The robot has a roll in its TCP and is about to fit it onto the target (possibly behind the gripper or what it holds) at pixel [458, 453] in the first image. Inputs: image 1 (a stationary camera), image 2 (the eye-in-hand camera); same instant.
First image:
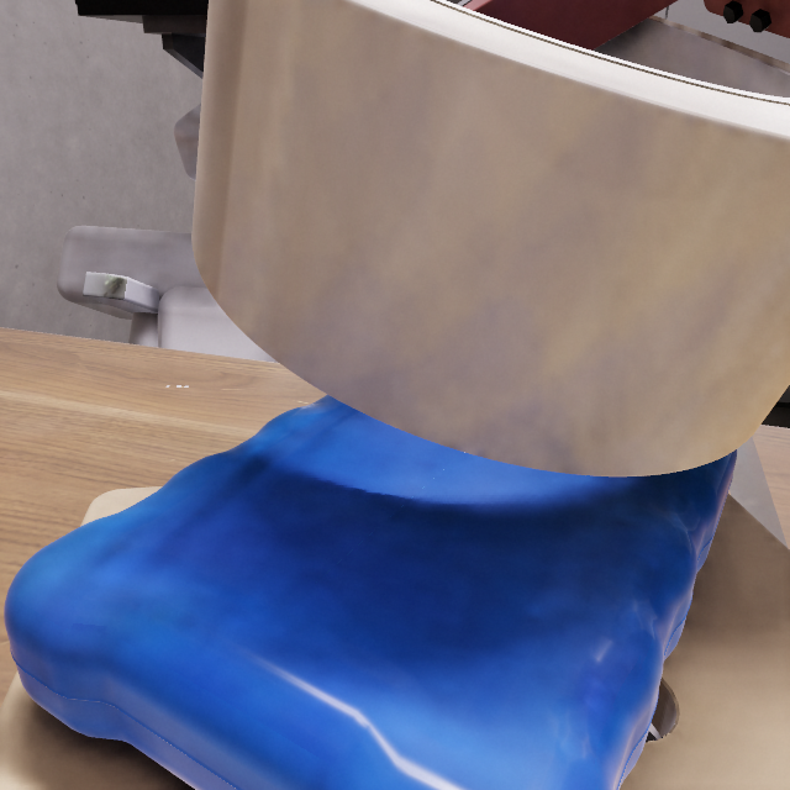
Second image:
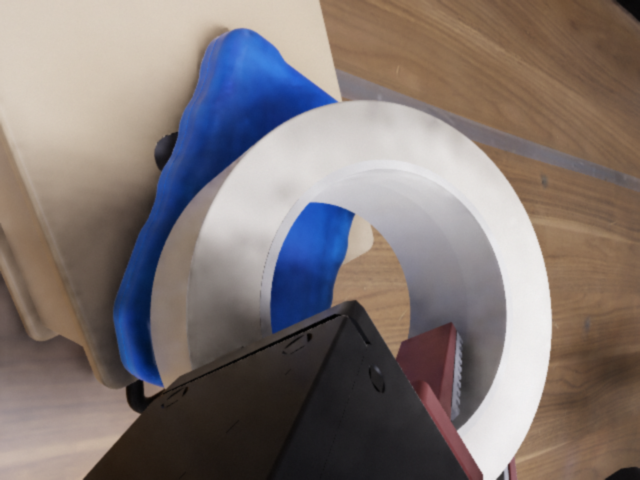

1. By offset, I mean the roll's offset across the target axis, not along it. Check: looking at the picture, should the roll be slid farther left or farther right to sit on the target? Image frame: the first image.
Farther left

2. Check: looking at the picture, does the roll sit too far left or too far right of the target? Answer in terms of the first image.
Too far right

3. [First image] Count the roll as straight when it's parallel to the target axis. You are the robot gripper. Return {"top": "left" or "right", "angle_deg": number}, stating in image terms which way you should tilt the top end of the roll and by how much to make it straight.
{"top": "left", "angle_deg": 14}

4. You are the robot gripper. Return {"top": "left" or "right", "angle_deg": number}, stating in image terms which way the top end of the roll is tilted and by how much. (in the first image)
{"top": "right", "angle_deg": 14}

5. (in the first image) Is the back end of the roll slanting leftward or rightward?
It slants rightward.

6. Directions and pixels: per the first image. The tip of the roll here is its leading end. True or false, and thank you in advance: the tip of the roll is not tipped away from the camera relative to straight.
False

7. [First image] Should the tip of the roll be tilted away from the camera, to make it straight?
No

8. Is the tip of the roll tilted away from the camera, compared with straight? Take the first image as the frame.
Yes

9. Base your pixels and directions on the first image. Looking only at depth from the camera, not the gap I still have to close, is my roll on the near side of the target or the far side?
It's on the far side.

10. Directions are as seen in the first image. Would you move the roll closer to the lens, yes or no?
Yes

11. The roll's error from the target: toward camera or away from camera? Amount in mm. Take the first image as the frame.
Away from camera, 29 mm.
